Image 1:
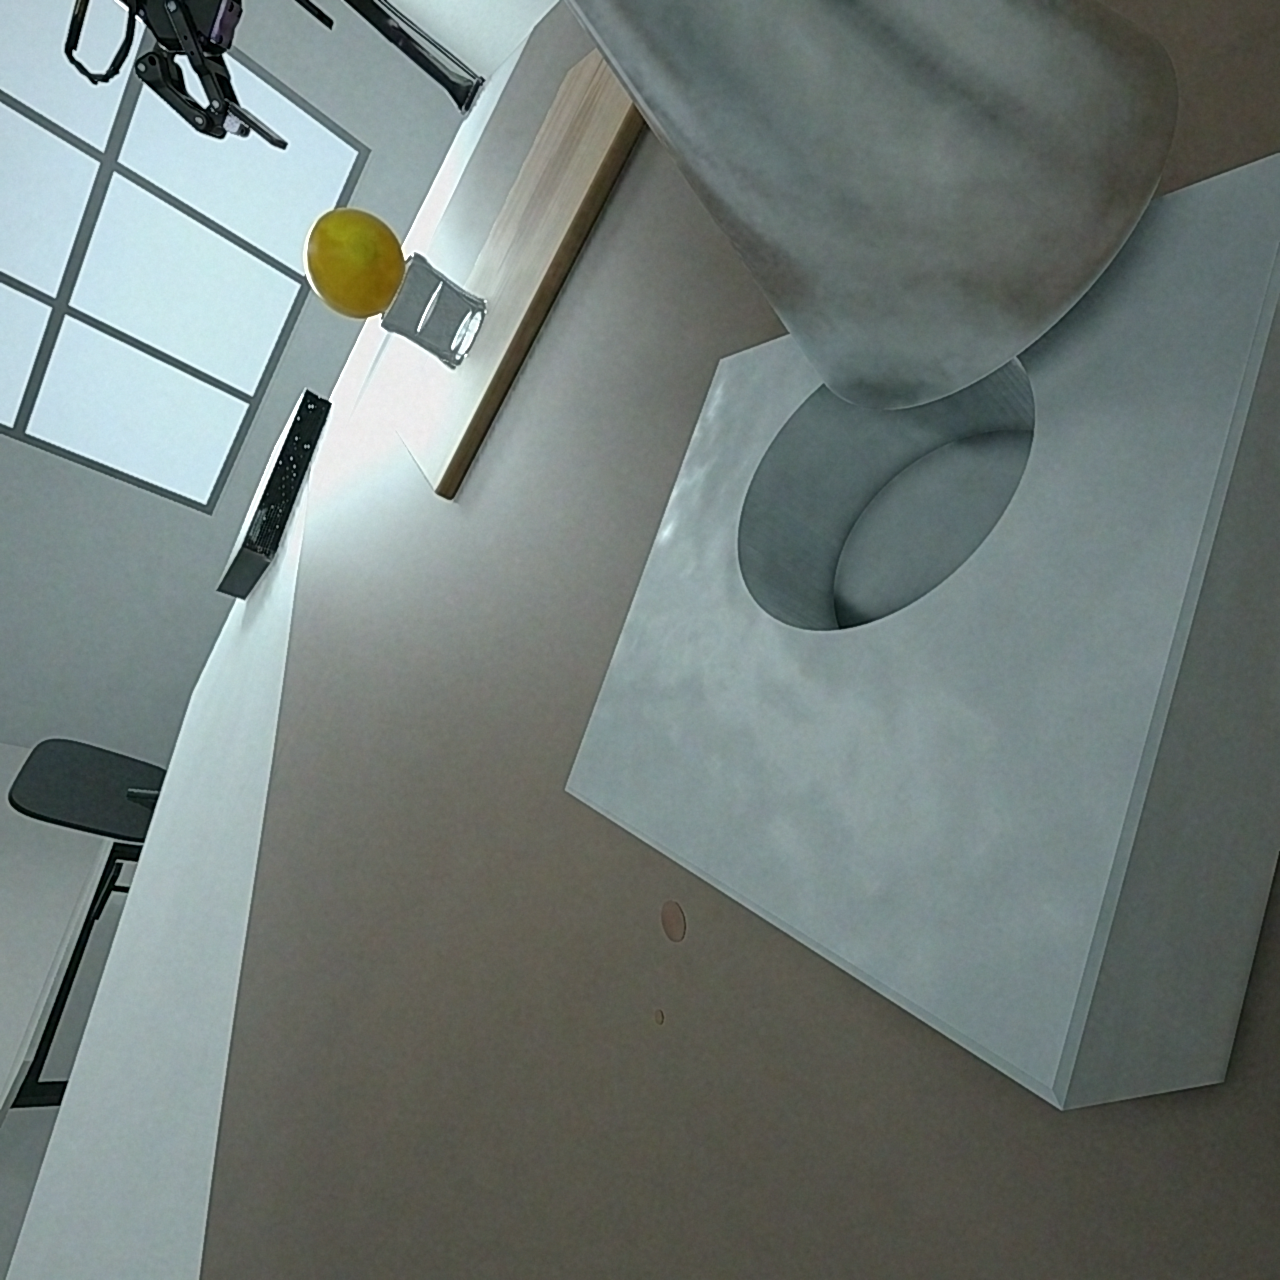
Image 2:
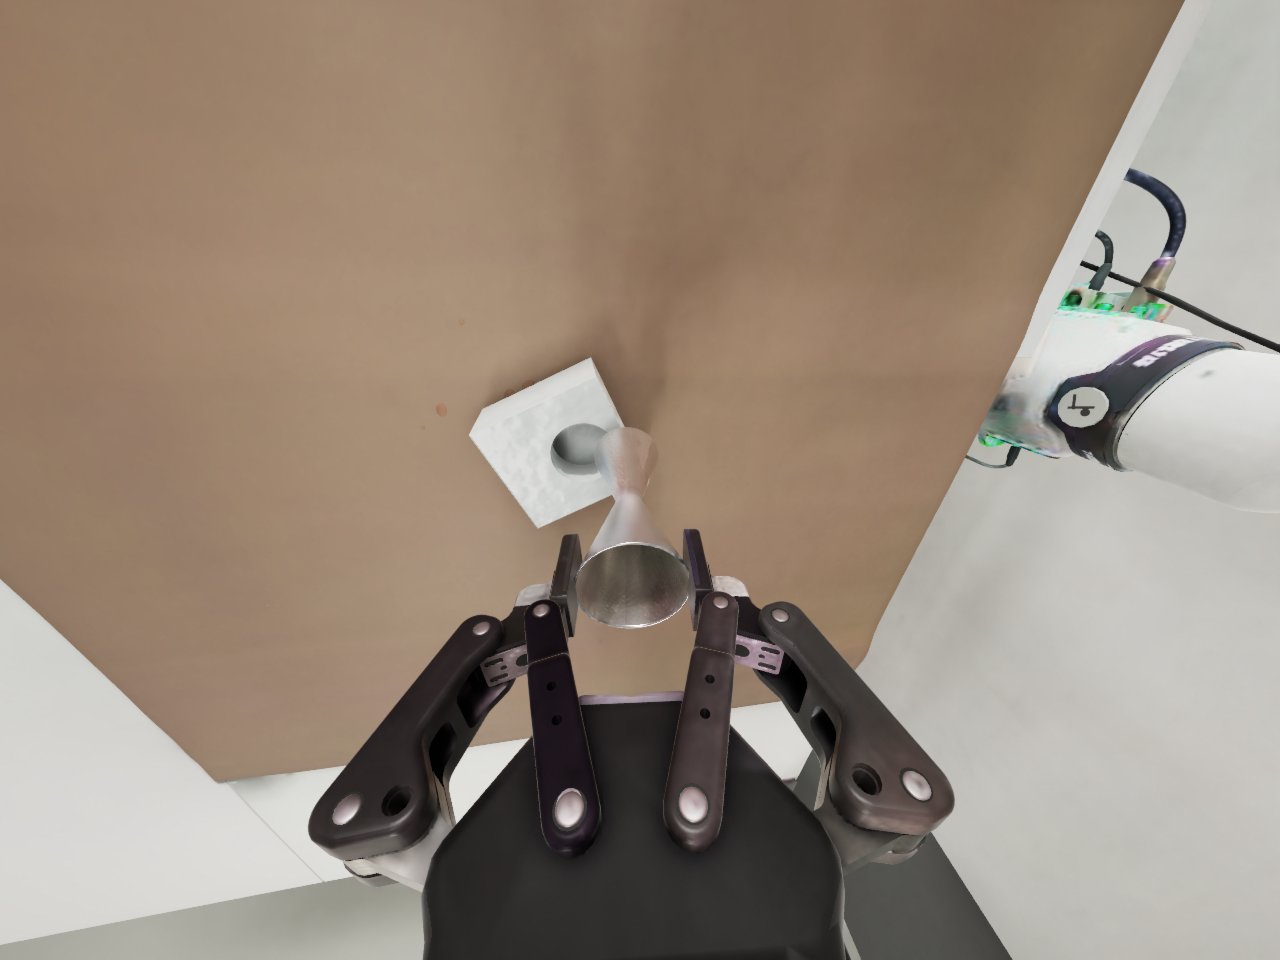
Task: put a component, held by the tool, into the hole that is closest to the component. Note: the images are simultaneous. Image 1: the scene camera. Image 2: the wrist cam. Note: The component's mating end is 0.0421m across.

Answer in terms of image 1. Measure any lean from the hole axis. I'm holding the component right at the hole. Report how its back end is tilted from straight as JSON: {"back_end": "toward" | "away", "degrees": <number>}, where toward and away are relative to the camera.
{"back_end": "toward", "degrees": 3}

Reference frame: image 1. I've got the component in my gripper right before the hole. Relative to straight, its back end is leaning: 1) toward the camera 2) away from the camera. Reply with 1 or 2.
1

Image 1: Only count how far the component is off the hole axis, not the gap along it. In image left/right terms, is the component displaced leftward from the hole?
No

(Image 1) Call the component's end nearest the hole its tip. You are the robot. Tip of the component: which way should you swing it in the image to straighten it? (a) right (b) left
b

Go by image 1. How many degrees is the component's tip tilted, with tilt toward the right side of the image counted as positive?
6°

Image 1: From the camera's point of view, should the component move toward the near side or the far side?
Toward the near side.

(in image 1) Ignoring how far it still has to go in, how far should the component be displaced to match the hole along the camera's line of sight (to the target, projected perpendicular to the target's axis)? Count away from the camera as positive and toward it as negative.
-10 mm
